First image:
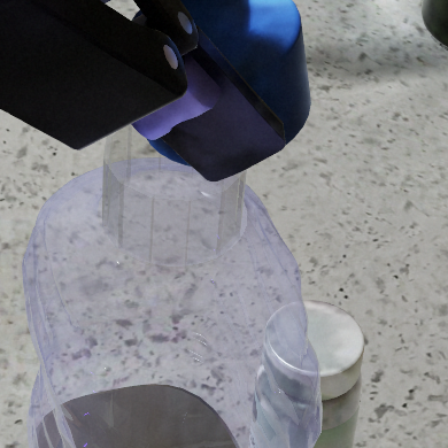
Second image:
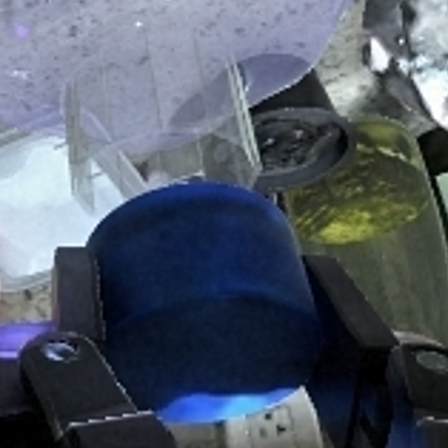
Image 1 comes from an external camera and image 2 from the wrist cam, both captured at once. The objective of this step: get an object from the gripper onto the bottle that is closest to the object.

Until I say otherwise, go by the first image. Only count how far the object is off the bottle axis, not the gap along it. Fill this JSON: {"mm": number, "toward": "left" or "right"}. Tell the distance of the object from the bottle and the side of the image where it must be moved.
{"mm": 11.5, "toward": "left"}

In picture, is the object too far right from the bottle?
Yes

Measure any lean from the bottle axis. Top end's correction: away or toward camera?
away

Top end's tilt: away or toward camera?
toward

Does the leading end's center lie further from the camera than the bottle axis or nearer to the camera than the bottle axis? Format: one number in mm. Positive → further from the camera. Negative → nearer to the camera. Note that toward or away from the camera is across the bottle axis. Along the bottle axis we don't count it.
5.7

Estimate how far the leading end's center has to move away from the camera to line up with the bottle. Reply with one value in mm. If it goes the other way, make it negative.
-5.7

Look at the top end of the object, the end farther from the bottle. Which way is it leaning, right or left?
Left

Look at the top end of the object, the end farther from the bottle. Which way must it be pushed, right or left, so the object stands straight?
Right
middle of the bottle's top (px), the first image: [175, 152]
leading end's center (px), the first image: [225, 112]
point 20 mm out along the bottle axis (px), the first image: [179, 88]
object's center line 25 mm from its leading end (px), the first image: [211, 33]
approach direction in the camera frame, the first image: [-0.02, 0.76, 0.65]
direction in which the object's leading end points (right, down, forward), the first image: [0.18, 0.73, 0.66]
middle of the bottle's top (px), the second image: [165, 182]
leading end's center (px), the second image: [186, 252]
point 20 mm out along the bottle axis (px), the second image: [180, 276]
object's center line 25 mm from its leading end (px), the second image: [205, 359]
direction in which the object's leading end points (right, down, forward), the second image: [-0.05, -0.74, 0.67]
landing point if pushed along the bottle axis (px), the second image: [180, 213]
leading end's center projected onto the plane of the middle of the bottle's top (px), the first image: [223, 140]
